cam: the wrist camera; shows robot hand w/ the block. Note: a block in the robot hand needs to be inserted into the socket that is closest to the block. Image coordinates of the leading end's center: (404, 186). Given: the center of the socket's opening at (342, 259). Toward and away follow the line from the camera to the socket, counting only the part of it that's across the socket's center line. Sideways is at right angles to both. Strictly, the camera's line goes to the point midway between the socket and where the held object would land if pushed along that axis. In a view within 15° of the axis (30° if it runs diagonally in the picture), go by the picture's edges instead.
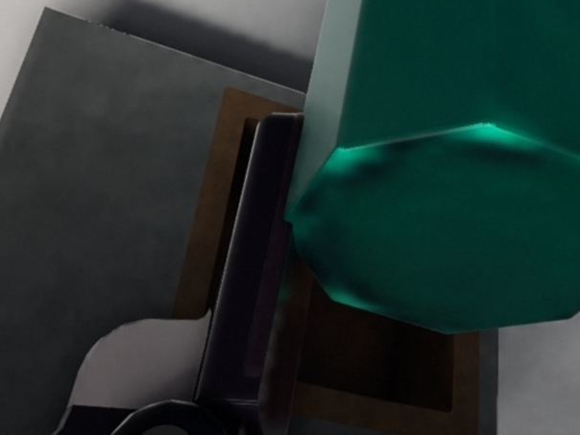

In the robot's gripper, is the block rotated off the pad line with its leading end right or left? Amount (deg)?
left, 26°
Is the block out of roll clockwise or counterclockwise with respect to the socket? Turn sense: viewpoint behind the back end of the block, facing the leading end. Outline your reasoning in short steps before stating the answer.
Across its leading end, its midline runs from (341, 163) to (465, 208)
Matched to the socket, that would run from (340, 166) to (465, 205)
So it's rolled about 3° clockwise
=> clockwise
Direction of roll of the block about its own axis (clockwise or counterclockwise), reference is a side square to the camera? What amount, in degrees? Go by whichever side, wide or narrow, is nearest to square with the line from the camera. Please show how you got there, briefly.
Across its leading end, its midline runs from (341, 163) to (465, 208)
Square to the camera, that would run from (352, 141) to (457, 232)
So it's rolled about 27° counterclockwise
=> counterclockwise, 27°
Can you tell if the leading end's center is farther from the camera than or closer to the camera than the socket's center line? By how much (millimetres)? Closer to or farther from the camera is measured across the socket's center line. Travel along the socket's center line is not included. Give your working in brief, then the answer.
Leading end at (404, 186), socket at (342, 259)
Gap along the axis ≈ 27.9 mm
Pushed straight in, it lands at (325, 275)
Its miss has a component of 23.7 px closer to the camera
Scale that way ≈ 5.47 px/mm
Offset = 23.7 / 5.47 = 4.3 mm
=> closer, 4.3 mm
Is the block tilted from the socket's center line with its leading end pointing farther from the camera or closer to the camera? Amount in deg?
closer, 1°
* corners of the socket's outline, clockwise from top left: (244, 114), (459, 183), (451, 418), (195, 357)
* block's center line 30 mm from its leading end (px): (517, 54)
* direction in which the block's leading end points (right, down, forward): [-0.46, 0.58, 0.67]
